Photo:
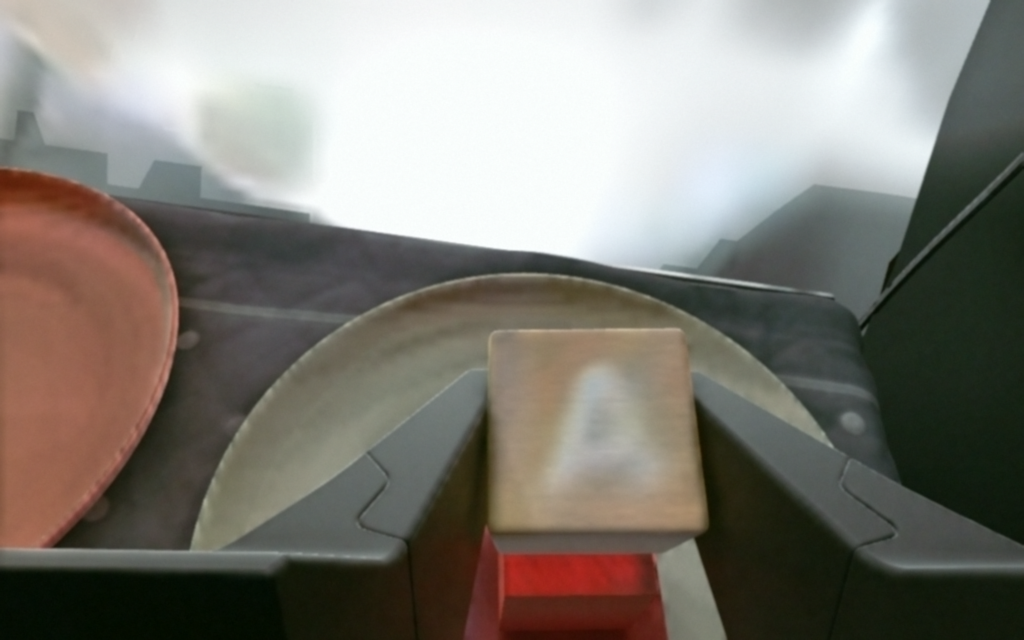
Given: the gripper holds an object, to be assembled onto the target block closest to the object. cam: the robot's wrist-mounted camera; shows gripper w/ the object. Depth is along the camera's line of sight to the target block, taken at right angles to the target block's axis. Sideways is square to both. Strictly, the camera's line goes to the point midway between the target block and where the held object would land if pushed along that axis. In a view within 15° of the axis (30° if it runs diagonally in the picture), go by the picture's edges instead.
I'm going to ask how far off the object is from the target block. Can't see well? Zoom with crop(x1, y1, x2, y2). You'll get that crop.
crop(390, 240, 790, 640)
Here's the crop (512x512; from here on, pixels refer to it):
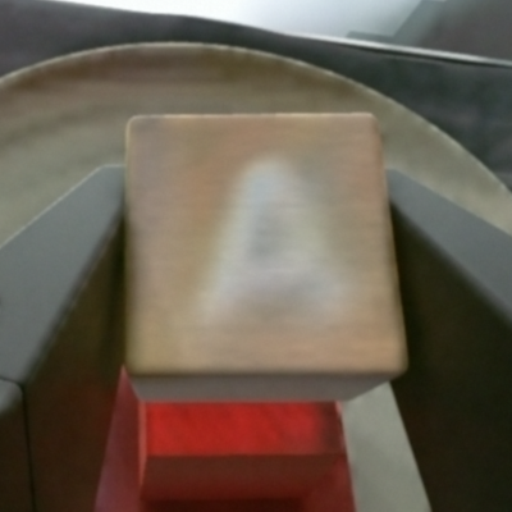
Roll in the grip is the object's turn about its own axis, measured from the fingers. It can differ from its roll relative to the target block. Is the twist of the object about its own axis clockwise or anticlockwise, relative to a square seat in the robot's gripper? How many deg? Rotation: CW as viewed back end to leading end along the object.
anticlockwise, 1 degree
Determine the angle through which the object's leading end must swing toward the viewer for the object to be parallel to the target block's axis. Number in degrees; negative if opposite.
+13
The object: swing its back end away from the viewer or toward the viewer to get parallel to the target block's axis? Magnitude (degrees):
away, 13 degrees
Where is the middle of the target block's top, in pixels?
(237, 356)
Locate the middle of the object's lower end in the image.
(240, 292)
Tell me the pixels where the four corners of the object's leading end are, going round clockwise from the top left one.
(137, 193), (336, 191), (356, 402), (135, 403)
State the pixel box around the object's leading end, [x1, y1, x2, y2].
[135, 191, 356, 403]
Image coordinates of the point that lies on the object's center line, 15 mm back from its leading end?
(249, 266)
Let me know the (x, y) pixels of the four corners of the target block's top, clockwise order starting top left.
(142, 270), (316, 270), (345, 454), (145, 456)
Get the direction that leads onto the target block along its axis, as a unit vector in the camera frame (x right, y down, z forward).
[-0.06, 0.60, 0.80]
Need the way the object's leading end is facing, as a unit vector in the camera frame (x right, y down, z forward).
[0.02, 0.42, 0.91]
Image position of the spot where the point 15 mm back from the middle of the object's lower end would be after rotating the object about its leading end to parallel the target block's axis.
(257, 241)
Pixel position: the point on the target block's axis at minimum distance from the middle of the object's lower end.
(259, 299)
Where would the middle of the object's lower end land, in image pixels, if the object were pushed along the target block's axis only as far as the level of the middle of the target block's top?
(221, 349)
